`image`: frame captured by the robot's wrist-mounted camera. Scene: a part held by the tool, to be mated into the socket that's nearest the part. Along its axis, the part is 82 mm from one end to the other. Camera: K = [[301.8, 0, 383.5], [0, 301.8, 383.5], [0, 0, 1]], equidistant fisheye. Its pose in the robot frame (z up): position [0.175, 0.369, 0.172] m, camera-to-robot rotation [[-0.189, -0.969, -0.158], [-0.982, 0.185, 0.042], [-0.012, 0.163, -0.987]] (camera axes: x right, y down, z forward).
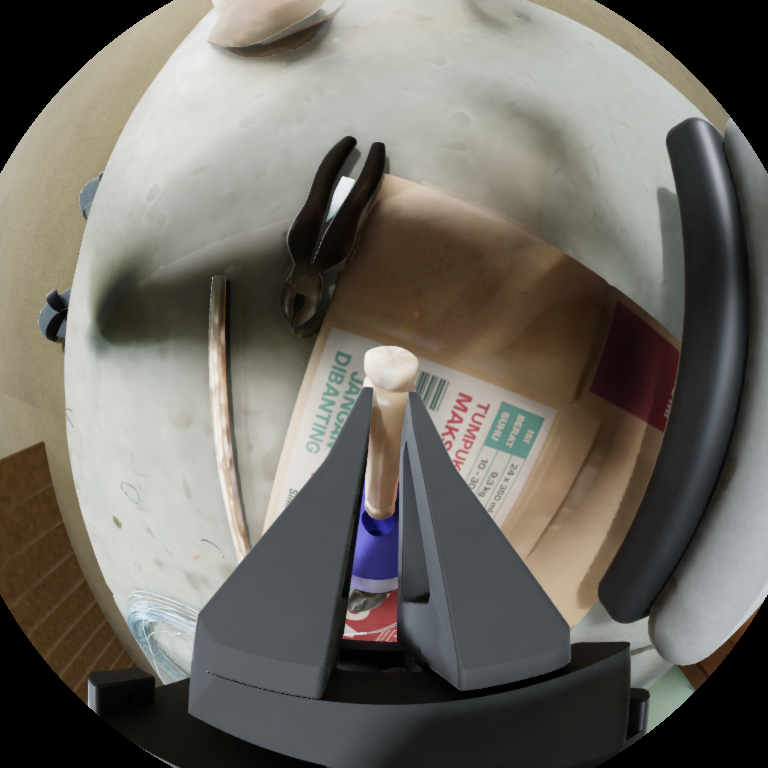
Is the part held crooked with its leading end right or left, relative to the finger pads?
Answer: right
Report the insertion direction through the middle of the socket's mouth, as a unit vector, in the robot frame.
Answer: [-0.80, 0.20, -0.56]
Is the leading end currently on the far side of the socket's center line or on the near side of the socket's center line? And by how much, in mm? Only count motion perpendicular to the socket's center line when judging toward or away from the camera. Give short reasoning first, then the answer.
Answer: Leading end at [379, 507], socket at [377, 520]
Gap along the axis ≈ 4.9 mm
Pushed straight in, it lands at [379, 511]
Its miss has a component of 9.4 px to the far side
Scale that way ≈ 1.84 px/mm
Offset = 9.4 / 1.84 = 5.1 mm
Answer: far side, 5.1 mm
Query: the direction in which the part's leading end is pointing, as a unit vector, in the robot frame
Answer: [-0.88, 0.23, -0.42]
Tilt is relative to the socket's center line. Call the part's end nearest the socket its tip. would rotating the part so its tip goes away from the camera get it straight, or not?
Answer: yes
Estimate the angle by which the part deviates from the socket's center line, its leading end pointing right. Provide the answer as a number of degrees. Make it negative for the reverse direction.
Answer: -1
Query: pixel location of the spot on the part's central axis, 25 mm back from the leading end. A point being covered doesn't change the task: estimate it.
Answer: [382, 476]
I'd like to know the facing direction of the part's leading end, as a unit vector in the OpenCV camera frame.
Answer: [-0.05, 0.82, 0.57]
